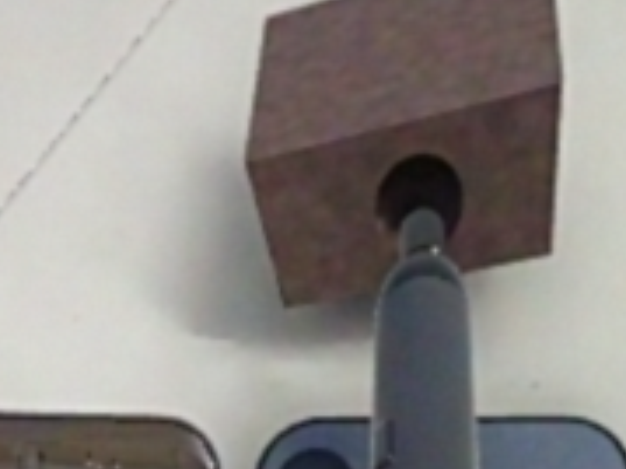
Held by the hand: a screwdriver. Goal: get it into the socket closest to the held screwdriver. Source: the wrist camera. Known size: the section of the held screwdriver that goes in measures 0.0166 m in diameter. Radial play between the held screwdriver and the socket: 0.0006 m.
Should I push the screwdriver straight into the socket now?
No. Shift the screwdriver 1 mm to the left and 7 mm further from the camera. Then slide it straight in.
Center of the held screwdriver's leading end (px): (421, 230)
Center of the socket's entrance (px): (418, 207)
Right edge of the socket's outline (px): (464, 203)
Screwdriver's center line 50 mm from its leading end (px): (423, 441)
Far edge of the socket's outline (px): (417, 255)
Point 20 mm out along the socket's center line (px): (417, 277)
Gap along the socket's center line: 18 mm
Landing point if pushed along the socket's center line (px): (422, 168)
